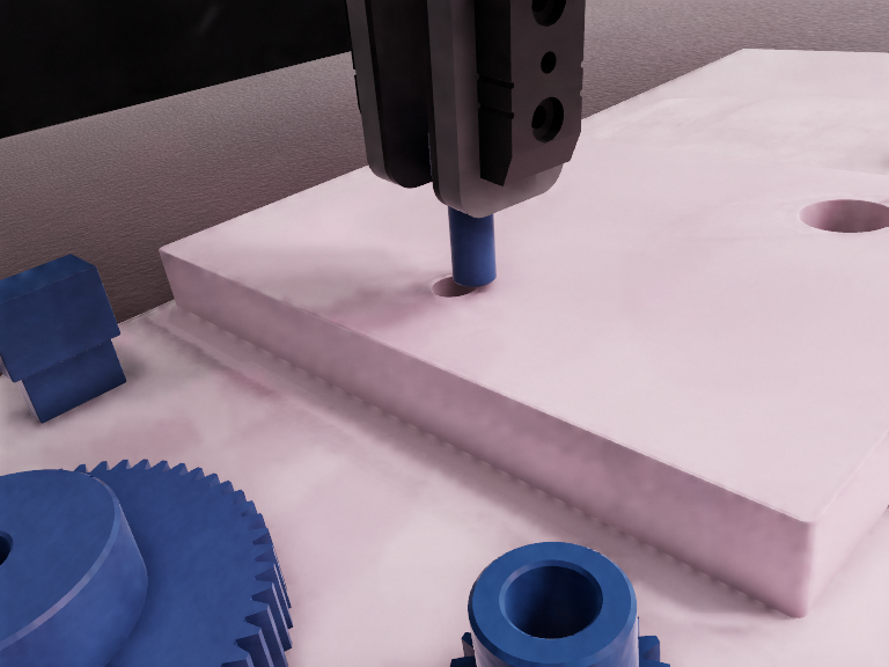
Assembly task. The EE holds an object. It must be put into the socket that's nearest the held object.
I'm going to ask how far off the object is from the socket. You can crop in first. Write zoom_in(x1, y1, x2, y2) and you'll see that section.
zoom_in(420, 160, 580, 320)
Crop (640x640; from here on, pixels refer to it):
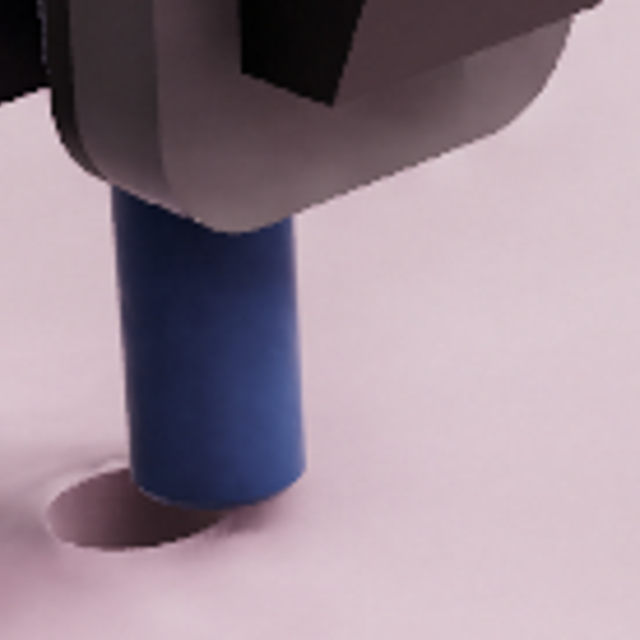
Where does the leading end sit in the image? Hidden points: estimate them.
(219, 478)
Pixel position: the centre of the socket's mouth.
(139, 503)
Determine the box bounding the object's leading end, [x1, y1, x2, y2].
[131, 444, 306, 513]
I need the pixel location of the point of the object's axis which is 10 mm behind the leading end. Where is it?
(206, 262)
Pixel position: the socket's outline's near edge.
(144, 544)
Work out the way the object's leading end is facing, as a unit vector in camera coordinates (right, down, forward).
[0.07, 0.89, 0.44]
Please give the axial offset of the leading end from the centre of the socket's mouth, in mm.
1.2
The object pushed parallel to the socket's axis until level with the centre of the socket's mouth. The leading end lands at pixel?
(222, 503)
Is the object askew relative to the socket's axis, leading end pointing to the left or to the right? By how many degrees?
4 degrees left
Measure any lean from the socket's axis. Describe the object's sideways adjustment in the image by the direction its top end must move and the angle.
Left, 4°
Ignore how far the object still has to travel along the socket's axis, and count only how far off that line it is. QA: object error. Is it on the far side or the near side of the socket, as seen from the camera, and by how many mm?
Near side, 1.2 mm
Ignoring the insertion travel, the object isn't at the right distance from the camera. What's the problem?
It's too close to the camera.
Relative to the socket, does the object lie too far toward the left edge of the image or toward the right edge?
It lies too far toward the right edge.
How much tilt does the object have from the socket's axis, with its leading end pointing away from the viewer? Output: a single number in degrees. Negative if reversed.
-2
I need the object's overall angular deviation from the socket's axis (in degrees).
4
